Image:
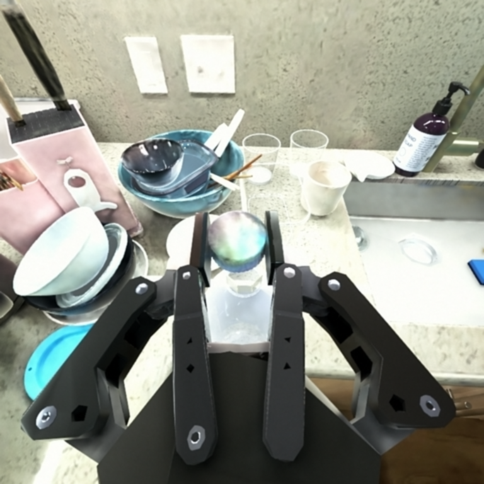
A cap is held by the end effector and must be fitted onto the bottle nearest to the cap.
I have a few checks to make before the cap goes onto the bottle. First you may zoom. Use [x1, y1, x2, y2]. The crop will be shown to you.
[160, 220, 290, 350]
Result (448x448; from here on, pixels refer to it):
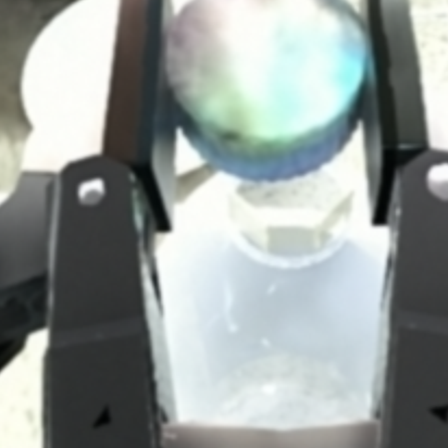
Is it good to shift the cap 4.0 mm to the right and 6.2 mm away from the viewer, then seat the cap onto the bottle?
Not yet. Tilt the cap's top 9° away from the viewer, pivoting on its leading end. Then make that move, and guide it straight on.
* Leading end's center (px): (268, 94)
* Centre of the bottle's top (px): (289, 168)
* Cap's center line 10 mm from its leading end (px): (268, 65)
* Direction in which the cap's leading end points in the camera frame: [-0.01, 0.50, 0.87]
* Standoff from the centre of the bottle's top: 34.2 mm
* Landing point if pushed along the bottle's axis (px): (270, 194)
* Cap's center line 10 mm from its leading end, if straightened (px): (267, 57)
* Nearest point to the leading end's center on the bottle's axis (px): (290, 66)
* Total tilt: 9°
